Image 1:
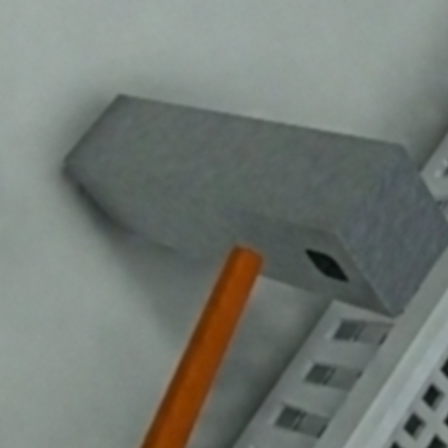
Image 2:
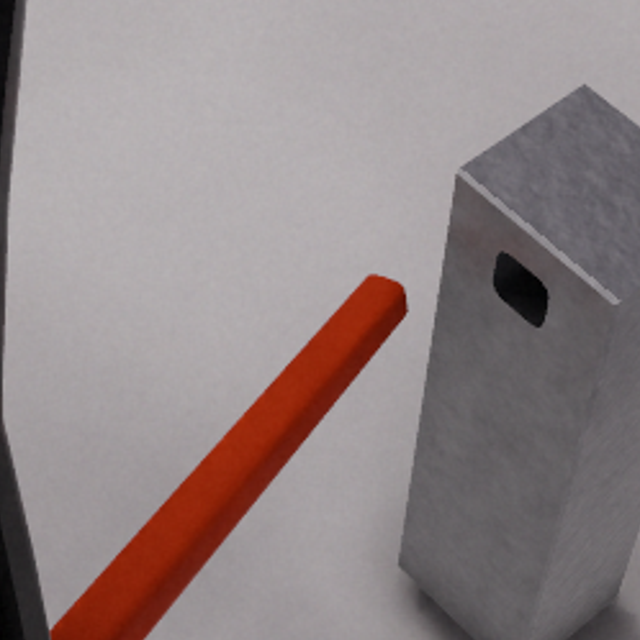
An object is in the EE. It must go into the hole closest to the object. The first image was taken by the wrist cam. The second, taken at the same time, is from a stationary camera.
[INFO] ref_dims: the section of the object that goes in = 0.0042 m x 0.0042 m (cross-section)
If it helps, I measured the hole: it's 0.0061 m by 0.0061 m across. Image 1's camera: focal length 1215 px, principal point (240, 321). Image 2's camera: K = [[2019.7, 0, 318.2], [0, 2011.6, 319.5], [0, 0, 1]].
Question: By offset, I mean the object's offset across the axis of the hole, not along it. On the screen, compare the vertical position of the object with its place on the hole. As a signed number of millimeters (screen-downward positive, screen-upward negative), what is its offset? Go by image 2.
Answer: -6 mm
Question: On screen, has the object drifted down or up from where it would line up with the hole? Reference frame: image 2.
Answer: Up
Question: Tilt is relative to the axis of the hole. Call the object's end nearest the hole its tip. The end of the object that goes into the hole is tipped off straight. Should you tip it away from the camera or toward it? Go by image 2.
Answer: toward
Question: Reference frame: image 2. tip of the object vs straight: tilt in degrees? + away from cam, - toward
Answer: +10°
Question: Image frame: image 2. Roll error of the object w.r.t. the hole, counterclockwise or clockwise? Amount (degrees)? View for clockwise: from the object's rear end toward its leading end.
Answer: Counterclockwise, 13°
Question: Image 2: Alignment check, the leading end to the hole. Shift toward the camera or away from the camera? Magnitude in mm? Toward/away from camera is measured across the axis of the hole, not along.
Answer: Toward, 8 mm
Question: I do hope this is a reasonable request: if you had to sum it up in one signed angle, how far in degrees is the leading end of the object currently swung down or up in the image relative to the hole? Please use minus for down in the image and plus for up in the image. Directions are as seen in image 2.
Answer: +12°
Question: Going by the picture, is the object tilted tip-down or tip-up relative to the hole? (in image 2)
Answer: tip-up
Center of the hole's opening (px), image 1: (327, 265)
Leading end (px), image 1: (248, 251)
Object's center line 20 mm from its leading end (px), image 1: (187, 390)
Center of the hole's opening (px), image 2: (520, 289)
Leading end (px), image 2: (390, 291)
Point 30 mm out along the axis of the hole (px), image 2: (246, 487)
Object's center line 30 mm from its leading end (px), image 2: (187, 530)
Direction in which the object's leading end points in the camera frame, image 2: [0.54, -0.62, 0.57]
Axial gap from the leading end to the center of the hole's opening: 6 mm
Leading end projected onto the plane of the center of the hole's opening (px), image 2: (441, 256)
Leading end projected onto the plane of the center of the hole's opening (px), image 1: (275, 217)
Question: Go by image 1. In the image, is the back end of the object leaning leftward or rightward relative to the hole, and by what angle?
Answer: Rightward, 14°
